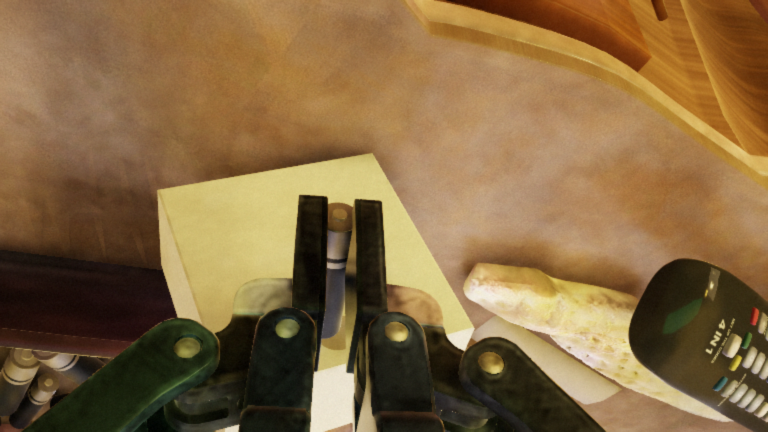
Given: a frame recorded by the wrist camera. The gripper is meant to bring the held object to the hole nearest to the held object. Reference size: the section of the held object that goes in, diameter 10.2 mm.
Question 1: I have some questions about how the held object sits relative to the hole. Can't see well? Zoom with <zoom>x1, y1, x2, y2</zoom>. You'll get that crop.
<zoom>260, 220, 430, 390</zoom>
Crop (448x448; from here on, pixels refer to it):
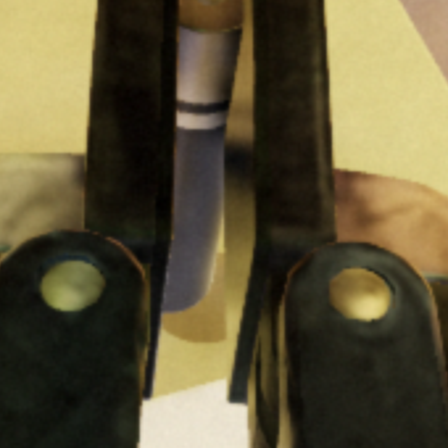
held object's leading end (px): (164, 276)
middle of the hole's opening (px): (200, 294)
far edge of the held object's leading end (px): (172, 239)
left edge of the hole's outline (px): (144, 282)
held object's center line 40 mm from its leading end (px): (205, 16)
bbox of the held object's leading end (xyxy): [116, 238, 211, 316]
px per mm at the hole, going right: 9.1
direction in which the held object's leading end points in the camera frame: [-0.15, 0.70, 0.70]
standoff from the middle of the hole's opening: 7.8 mm
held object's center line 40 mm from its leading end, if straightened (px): (214, 28)
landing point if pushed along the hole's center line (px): (155, 317)

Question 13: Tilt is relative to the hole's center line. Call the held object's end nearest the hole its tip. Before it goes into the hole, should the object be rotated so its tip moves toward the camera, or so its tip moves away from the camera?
It should be rotated so its tip moves away from the camera.

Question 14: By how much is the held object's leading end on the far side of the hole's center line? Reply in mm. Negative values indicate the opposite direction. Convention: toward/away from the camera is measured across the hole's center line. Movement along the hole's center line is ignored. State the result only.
-4.2

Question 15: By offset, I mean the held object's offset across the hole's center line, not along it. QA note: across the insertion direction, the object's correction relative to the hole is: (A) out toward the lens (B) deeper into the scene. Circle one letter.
B

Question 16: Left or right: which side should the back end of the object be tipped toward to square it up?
Right

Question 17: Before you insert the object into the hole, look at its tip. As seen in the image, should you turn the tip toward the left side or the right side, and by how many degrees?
The left side, 2 degrees
